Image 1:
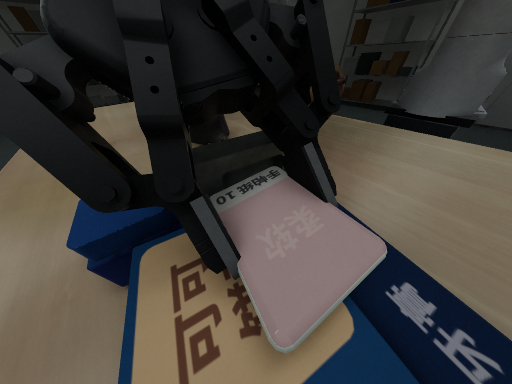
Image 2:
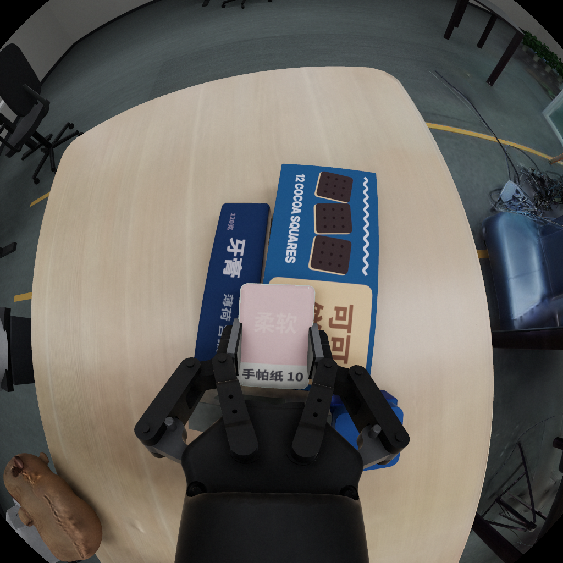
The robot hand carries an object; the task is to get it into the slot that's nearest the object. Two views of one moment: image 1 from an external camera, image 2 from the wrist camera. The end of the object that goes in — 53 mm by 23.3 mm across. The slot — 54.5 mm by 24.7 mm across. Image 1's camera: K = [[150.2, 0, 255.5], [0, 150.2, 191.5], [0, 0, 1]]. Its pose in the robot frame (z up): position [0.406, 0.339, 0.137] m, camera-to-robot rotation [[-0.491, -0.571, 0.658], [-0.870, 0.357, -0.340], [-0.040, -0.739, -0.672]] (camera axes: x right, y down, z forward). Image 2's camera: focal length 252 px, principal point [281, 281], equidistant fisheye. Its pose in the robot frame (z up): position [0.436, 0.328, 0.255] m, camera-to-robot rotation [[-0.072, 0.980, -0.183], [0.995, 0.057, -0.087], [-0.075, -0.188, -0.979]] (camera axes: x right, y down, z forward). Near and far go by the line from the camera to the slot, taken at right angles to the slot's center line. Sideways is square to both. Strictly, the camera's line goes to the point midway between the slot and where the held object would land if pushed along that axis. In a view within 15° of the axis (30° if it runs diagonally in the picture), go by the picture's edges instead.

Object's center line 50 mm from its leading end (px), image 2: [275, 320]

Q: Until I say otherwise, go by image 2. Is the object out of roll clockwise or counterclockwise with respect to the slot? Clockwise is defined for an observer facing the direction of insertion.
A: Counterclockwise

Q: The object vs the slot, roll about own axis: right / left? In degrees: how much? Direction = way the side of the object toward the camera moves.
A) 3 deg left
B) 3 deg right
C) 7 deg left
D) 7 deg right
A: D
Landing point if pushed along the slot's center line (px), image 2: [270, 402]
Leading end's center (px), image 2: [271, 385]
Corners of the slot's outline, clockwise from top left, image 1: [220, 173], [283, 152], [281, 177], [226, 199]
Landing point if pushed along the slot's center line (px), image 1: [237, 180]
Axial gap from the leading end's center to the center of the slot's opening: 13.2 mm
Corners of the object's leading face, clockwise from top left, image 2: [240, 380], [302, 384], [306, 390], [237, 386]

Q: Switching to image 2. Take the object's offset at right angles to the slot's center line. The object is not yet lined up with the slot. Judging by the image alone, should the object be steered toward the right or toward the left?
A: Toward the left

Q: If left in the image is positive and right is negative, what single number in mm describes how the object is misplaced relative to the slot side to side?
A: -15.1 mm
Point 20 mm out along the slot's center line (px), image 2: [252, 374]
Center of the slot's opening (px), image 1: [255, 175]
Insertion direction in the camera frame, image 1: [-0.50, -0.57, 0.65]
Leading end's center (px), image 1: [245, 189]
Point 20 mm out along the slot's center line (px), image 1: [269, 189]

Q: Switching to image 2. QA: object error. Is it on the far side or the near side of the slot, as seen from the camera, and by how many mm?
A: Near side, 4.5 mm

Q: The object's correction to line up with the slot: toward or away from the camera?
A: Away
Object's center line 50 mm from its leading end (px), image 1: [292, 248]
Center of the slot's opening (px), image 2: [250, 399]

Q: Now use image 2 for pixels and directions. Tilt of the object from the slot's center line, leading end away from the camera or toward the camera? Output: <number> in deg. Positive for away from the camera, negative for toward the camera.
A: -1

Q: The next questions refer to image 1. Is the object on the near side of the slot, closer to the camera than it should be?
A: Yes

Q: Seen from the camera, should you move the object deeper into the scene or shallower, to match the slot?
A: Deeper
